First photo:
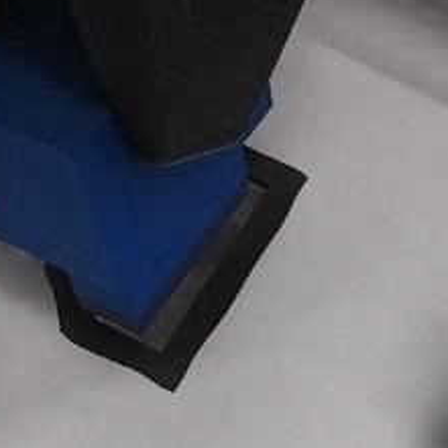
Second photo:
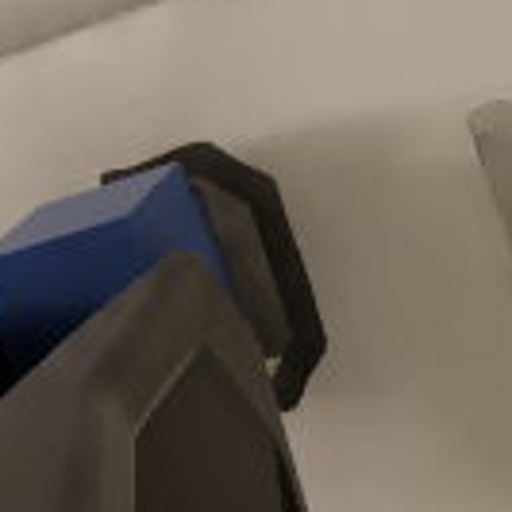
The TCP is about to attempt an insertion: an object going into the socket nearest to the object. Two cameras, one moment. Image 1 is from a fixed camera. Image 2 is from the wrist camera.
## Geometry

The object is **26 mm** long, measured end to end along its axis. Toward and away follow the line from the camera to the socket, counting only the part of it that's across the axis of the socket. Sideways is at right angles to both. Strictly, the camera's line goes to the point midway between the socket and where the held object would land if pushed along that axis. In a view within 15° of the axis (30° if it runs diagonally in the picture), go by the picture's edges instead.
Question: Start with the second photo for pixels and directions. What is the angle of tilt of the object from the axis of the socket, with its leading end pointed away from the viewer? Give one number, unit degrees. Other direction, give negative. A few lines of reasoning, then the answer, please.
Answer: If it were straight, the object would be seen about 27° from end-on
It's seen about 21° from end-on
Its rear end leans 27 - 21 = 6° toward the viewer, so its leading end points away from the viewer
Final answer: 6
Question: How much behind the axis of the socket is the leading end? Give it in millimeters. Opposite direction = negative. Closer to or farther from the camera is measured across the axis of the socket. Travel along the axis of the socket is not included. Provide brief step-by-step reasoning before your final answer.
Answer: The second photo: leading end at (183, 273), socket at (218, 283)
The first photo: leading end at (157, 243), socket at (167, 241)
Let g be the gap along the axis, d the offset away from the second photo's camera, and s the offset downward in the second photo
s ≈ -2.2 mm
In the second photo it looks 2.0 mm out along the axis: 0.44 g + 0.9 d + 0.02 s = 2.0
In the first photo it looks 0.0 mm out along the axis: 0.44 g - 0.41 d + 0.8 s = 0.0
Solving: g = 4.2 mm, d = 0.2 mm
Final answer: 0.2
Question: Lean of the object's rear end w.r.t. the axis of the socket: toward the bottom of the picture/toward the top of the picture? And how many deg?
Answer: 8° down
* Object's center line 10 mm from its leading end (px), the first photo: (136, 168)
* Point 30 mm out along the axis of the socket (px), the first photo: (129, 46)
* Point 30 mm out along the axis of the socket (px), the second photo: (53, 387)
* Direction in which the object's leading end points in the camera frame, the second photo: [0.24, -0.11, 0.97]
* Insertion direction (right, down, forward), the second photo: [0.41, -0.05, 0.91]
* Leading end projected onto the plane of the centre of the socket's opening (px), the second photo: (203, 261)
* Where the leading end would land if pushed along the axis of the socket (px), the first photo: (161, 264)
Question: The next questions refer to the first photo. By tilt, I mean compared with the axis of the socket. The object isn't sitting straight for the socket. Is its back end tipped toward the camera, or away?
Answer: Away
